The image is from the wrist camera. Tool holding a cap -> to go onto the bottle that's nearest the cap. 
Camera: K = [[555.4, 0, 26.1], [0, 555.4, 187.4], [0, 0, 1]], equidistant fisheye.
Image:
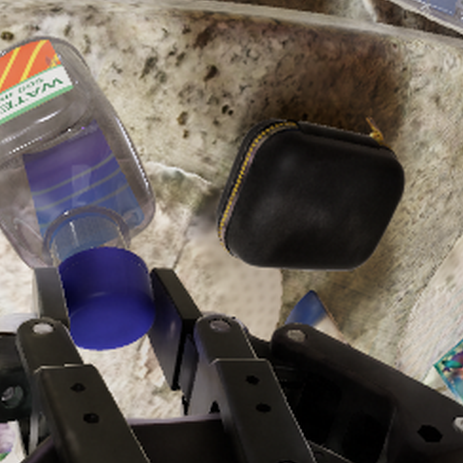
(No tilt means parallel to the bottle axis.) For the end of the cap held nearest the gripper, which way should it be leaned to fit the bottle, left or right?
right
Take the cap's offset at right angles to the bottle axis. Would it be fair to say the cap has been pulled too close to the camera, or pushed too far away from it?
pulled
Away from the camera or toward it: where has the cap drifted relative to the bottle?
Toward it
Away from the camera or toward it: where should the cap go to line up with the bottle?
Away from it
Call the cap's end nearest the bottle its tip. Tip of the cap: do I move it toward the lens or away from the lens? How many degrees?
Away from the lens, 6°
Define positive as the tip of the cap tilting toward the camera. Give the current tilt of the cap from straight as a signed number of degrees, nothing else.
6
